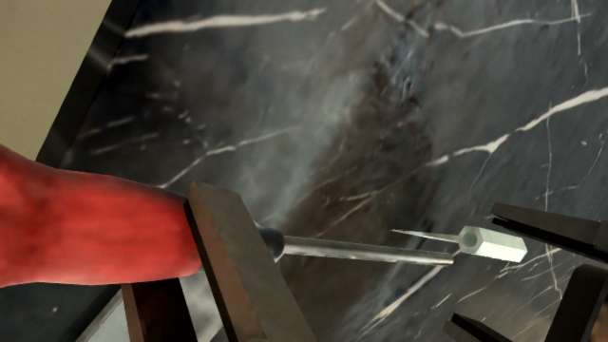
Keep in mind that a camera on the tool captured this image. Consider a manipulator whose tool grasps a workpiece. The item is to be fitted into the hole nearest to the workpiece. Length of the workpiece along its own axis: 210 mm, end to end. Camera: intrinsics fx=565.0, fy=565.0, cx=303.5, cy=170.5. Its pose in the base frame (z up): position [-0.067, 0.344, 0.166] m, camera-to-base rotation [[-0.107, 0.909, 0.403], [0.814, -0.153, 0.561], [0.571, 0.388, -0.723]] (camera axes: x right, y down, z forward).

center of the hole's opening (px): [469, 239]
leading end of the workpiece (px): [448, 259]
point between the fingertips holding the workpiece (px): [179, 239]
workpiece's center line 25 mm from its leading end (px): [414, 256]
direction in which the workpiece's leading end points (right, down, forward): [0.69, 0.16, 0.70]
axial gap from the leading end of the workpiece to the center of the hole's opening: 11.3 mm
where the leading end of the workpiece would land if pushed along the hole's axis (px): [463, 262]

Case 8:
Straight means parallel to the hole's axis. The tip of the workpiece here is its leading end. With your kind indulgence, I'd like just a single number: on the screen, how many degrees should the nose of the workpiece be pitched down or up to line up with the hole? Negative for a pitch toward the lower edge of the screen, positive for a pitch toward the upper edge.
-2°

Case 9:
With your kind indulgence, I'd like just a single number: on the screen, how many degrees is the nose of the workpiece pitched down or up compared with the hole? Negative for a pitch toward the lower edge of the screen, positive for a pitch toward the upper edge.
+2°

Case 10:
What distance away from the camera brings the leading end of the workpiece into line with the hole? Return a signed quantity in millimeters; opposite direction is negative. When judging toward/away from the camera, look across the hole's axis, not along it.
-1.4

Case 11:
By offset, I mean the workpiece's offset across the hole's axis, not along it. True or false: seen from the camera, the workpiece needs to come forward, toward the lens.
True

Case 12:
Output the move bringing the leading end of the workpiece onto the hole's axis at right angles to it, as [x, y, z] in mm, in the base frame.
[-9.0, 3.6, -2.0]

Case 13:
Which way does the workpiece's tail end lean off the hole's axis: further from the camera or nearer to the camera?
nearer

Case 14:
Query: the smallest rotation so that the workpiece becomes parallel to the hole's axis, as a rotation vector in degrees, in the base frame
[3, -1, -1]

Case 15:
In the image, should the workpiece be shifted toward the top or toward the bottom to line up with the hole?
Toward the top

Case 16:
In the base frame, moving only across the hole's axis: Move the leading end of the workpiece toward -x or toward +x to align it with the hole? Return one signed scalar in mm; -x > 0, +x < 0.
9.0
